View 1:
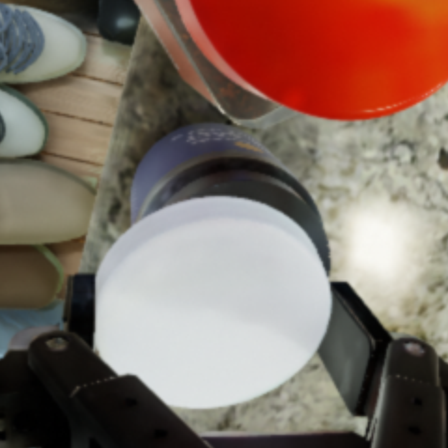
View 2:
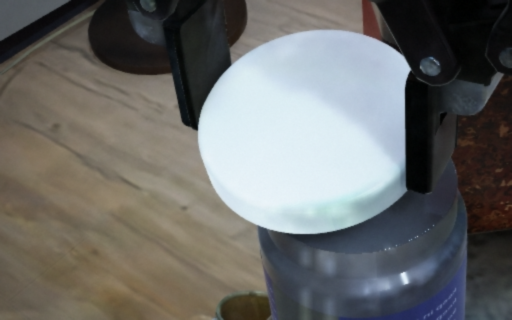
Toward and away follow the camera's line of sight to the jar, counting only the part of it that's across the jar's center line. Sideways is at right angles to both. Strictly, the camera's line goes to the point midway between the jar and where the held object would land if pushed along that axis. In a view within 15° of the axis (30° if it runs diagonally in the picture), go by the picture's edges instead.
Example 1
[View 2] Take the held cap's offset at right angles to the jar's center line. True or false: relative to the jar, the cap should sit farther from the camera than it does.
False

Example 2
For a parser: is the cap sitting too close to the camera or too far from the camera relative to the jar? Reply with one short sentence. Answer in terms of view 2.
It is too far from the camera.

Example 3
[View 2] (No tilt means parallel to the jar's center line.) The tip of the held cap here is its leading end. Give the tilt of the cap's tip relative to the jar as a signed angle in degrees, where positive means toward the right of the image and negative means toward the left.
+5°

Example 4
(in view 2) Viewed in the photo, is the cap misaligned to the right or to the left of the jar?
Left

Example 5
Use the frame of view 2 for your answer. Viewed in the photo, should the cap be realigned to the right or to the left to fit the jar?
Right

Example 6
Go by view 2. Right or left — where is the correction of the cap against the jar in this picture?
Right

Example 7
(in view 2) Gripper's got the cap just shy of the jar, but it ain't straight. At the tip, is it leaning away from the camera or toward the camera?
Away

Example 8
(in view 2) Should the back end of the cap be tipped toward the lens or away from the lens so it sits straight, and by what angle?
Away from the lens, 11°
